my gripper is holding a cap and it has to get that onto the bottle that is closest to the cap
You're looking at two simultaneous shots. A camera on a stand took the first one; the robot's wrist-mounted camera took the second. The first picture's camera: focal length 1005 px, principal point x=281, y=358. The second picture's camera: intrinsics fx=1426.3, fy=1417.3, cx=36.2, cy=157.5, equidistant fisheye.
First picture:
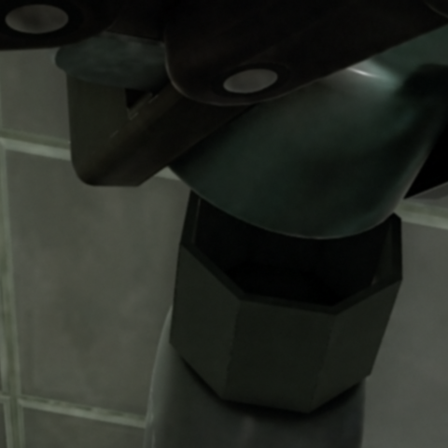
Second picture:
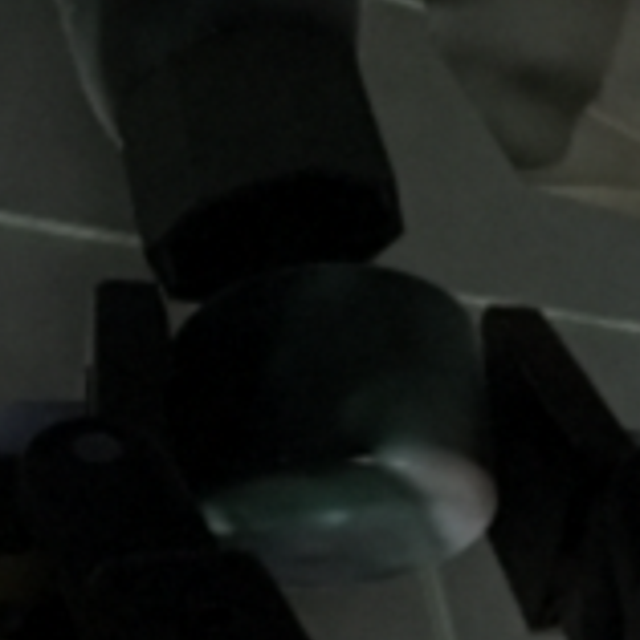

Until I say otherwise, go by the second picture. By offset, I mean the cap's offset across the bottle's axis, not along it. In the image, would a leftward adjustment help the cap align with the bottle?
Yes
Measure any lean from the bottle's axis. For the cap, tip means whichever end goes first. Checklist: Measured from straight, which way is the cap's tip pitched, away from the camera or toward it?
The tip is pitched 7° away from the camera.
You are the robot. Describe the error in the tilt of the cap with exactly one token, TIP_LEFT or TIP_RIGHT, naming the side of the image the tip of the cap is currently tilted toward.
TIP_RIGHT
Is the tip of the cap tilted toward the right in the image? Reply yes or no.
yes
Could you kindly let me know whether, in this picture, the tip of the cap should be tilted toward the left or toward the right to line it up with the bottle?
The tip should be tilted toward the left.
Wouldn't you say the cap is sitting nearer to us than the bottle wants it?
No
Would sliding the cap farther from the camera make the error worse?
Yes
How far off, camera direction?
5.4 mm too far from the camera.
